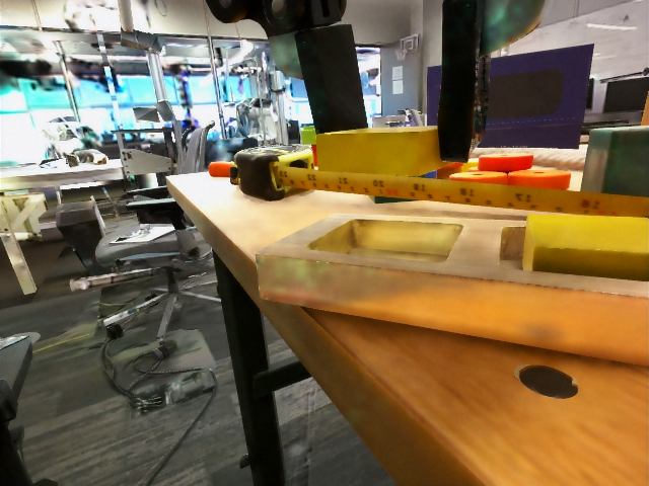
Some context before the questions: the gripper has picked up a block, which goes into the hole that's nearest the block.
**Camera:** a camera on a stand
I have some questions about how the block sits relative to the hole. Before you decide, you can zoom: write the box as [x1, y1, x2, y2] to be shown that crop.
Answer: [250, 30, 580, 360]
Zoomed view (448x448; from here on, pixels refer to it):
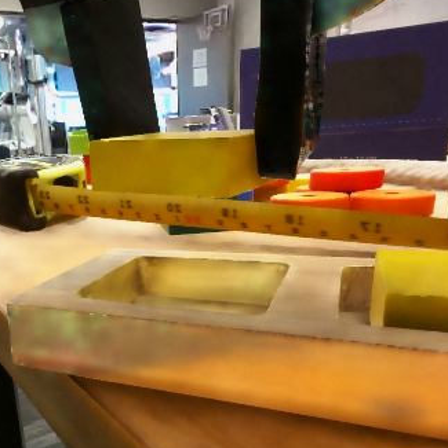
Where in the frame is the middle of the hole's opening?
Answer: (187, 279)
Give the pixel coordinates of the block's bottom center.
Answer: (186, 185)
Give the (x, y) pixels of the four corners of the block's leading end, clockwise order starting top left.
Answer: (90, 191), (155, 175), (282, 179), (230, 199)
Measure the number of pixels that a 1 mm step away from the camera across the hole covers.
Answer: 1.3
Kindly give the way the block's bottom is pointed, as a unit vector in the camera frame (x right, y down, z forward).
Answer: [0.06, 0.94, 0.34]
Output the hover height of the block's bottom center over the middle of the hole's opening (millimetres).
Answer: 20.6 mm
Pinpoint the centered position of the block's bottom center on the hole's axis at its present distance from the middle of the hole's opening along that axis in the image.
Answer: (185, 186)
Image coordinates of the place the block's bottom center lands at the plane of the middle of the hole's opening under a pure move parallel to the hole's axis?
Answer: (188, 276)
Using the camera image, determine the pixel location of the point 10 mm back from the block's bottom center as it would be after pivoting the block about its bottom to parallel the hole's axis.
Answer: (185, 137)
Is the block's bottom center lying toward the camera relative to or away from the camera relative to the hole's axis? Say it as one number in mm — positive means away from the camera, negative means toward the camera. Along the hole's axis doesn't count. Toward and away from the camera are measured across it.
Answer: 2.4
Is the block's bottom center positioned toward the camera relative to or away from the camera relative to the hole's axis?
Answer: Away
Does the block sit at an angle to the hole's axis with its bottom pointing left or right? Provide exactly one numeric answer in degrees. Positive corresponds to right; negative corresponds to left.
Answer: -1
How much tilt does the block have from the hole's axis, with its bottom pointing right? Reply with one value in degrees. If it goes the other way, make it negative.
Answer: -1
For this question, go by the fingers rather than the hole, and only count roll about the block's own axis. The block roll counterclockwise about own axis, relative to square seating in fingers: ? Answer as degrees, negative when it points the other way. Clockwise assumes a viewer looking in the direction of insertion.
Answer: -4
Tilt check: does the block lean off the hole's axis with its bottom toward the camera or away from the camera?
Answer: Away
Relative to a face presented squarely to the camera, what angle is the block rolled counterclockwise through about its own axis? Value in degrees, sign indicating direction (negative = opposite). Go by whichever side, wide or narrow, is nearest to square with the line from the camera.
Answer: -29
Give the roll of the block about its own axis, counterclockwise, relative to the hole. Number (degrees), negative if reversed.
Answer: -12
